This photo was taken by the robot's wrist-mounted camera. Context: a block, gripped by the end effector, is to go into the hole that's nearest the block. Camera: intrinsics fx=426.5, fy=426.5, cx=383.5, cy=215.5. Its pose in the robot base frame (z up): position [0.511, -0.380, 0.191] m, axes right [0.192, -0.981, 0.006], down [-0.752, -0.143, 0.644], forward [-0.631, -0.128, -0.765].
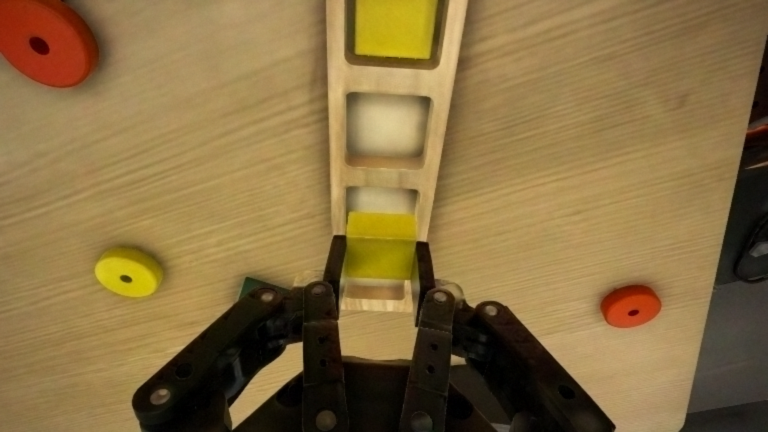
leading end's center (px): (381, 234)
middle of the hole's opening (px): (380, 216)
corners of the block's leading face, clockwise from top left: (348, 210), (415, 213), (410, 255), (349, 252)
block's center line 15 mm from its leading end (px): (380, 257)
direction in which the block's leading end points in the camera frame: [0.02, -0.71, 0.70]
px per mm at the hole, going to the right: 1.8
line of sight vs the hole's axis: 40°
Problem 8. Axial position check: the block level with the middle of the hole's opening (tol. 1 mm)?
no
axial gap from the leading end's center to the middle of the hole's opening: 19.5 mm
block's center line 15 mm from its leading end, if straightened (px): (381, 255)
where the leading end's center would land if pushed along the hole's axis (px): (381, 209)
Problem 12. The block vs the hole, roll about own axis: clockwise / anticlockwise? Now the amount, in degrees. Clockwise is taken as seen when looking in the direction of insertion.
anticlockwise, 1°
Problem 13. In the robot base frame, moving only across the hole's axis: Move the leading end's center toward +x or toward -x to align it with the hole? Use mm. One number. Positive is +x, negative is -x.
-5.2
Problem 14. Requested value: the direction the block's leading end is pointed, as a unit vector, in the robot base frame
[0.09, -0.01, -1.00]
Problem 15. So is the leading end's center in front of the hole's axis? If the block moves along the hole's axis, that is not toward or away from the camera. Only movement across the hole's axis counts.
yes
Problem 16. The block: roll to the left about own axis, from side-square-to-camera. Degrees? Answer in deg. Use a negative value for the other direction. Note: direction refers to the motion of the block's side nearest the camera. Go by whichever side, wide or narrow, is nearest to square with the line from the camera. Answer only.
-1
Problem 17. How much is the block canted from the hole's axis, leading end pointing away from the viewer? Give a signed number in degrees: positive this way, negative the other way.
-5
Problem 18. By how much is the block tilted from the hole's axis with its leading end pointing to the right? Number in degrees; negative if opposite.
+2
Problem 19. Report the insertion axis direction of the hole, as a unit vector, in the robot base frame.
[0.00, 0.00, -1.00]
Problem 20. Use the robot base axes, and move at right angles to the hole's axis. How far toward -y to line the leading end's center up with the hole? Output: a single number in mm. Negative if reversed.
+0.8
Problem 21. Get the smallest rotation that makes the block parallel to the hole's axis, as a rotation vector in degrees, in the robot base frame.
[1, 5, 0]
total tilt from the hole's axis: 5°
